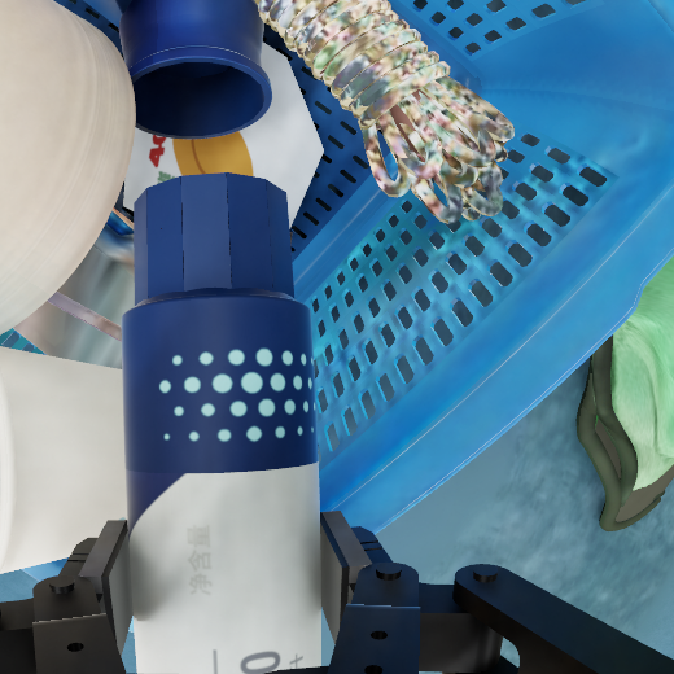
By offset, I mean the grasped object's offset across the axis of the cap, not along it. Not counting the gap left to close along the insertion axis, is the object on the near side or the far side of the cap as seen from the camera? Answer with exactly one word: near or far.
near
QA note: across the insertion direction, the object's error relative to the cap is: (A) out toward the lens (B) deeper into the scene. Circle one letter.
A
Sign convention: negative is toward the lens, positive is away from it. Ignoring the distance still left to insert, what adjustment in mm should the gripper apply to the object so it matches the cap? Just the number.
7
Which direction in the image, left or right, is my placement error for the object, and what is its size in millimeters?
Right, 4 mm
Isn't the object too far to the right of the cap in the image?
Yes
